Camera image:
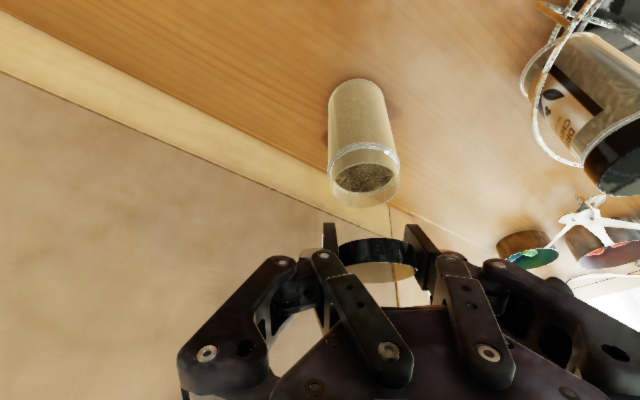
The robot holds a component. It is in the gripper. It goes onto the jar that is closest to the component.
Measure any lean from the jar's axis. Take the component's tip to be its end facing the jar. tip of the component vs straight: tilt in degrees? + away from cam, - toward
-9.5°
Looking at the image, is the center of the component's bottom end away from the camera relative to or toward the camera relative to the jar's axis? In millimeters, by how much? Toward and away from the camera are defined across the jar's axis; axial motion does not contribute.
Away, 22.6 mm
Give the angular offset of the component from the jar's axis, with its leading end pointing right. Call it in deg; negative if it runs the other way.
1.4
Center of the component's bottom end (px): [373, 252]
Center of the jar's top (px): [364, 187]
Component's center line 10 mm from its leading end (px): [374, 269]
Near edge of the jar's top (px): [362, 161]
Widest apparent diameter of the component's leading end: 80 px
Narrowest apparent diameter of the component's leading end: 27 px
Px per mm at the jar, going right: 1.7
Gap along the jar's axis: 30.2 mm
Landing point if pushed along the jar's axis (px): [368, 210]
